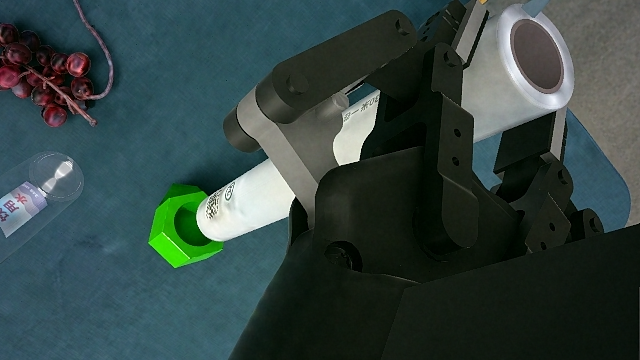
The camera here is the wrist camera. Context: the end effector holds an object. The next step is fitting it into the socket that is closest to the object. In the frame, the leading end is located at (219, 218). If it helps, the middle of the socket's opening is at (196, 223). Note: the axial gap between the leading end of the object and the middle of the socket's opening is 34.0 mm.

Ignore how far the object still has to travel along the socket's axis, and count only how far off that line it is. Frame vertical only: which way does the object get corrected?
Toward the top
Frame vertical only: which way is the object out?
Toward the bottom
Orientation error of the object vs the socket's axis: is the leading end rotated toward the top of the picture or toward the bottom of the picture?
up
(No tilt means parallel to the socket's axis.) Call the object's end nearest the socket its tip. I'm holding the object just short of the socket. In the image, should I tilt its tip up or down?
Down
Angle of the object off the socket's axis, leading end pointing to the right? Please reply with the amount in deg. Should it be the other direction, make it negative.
4
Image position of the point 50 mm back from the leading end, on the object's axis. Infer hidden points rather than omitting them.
(243, 205)
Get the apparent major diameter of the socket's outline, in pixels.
47 px
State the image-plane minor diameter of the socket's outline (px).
42 px
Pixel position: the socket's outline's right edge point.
(218, 228)
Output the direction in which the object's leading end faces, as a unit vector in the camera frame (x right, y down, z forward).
[-0.51, 0.24, 0.83]
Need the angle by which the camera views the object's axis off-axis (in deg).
23°
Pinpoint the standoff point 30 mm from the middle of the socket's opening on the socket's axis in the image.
(211, 213)
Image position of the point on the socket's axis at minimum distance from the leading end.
(213, 211)
